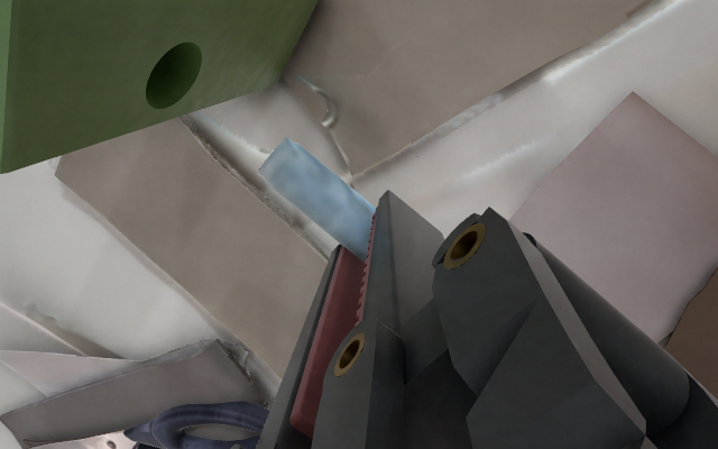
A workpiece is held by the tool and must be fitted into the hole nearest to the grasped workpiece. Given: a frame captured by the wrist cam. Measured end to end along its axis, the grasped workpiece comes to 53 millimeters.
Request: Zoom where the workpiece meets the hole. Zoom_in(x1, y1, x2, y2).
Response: zoom_in(60, 0, 420, 360)
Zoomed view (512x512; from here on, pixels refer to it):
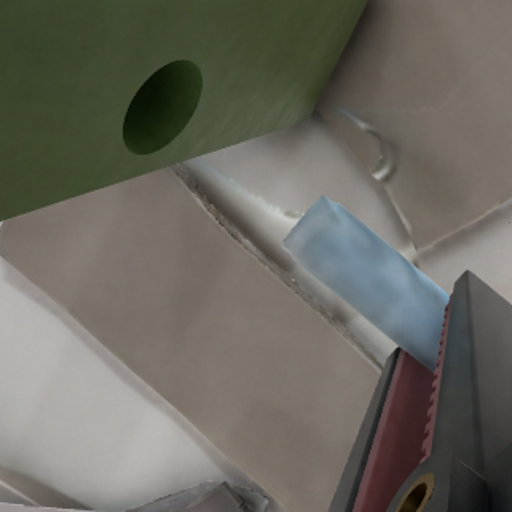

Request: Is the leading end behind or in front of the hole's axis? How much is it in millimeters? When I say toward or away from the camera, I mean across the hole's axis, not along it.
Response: 6.2 mm behind

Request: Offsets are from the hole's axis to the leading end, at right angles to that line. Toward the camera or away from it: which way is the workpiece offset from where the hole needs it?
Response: Away

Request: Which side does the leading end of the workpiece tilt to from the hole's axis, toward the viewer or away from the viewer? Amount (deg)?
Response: 7.2° toward

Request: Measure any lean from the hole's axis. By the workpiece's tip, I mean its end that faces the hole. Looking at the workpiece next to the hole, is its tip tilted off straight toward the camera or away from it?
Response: Its tip is tilted off toward the camera.
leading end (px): [301, 219]
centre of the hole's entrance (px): [164, 109]
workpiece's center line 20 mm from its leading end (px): [374, 279]
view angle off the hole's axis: 61.6°
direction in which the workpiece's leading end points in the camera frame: [-0.76, -0.63, -0.15]
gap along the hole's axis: 33.1 mm
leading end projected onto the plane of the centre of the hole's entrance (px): [175, 121]
